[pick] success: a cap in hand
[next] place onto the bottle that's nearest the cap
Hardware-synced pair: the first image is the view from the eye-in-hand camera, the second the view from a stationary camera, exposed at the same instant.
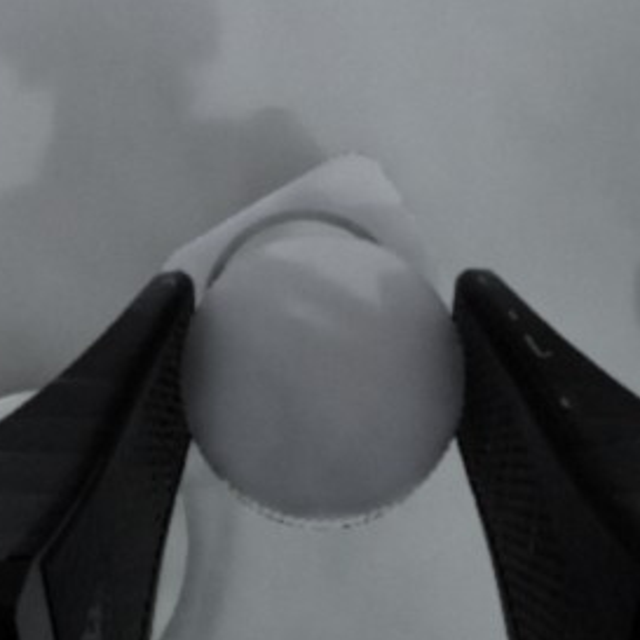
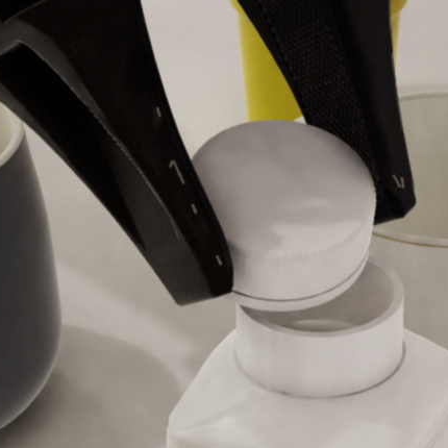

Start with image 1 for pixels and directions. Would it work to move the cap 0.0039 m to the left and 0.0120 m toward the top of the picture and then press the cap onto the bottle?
No. Swing the cap's rear end 5 degrees to the left and 17 degrees toward the bottom of the picture, pivoting on its leading end. Then make that move, and guide it straight on.
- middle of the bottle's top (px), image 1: (303, 312)
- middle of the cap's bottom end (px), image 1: (321, 387)
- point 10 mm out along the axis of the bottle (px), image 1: (296, 312)
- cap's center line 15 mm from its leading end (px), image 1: (322, 365)
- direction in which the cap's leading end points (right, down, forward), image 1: [0.01, 0.47, 0.88]
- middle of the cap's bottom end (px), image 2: (273, 237)
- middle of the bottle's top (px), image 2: (319, 290)
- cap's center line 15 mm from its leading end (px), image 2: (279, 191)
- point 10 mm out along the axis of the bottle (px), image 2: (319, 251)
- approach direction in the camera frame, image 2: [0.03, 0.82, 0.58]
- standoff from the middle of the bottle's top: 0.0089 m
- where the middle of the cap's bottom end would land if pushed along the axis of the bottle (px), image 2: (274, 272)
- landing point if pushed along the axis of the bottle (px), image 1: (325, 382)
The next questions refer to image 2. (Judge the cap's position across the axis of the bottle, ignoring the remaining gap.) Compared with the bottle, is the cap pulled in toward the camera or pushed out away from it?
Pushed out
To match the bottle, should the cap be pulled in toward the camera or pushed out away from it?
Pulled in
